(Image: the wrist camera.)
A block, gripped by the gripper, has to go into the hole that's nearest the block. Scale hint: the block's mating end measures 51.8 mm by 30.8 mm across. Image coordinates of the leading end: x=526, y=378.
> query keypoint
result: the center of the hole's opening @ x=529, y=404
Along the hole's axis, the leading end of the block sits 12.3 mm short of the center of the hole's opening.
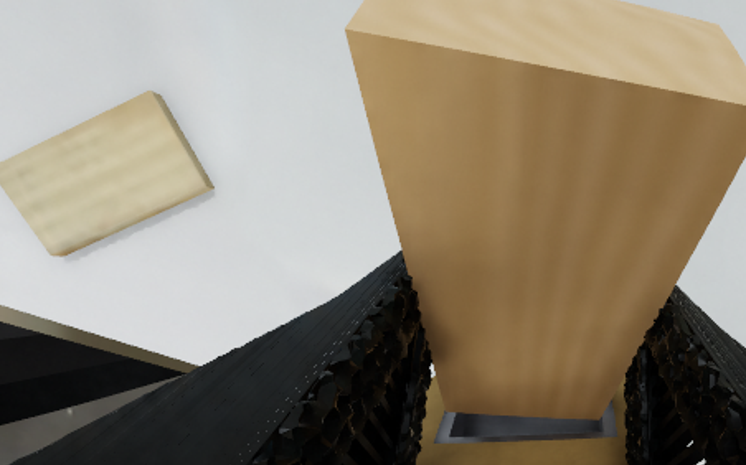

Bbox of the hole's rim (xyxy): [447, 377, 604, 437]
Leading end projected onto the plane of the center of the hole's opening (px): x=529, y=404
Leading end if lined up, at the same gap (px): x=526, y=378
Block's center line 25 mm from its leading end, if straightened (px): x=519, y=314
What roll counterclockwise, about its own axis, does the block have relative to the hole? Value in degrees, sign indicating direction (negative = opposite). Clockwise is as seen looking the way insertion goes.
+1
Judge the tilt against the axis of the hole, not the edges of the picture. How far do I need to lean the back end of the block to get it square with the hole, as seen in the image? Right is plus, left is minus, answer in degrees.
-7°
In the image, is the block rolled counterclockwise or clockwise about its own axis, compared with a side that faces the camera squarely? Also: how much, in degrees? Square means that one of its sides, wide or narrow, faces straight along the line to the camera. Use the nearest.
4° counterclockwise
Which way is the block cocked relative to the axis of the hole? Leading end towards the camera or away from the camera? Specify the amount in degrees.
25° away
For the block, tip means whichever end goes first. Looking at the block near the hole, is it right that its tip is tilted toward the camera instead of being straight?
No
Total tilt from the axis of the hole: 26°
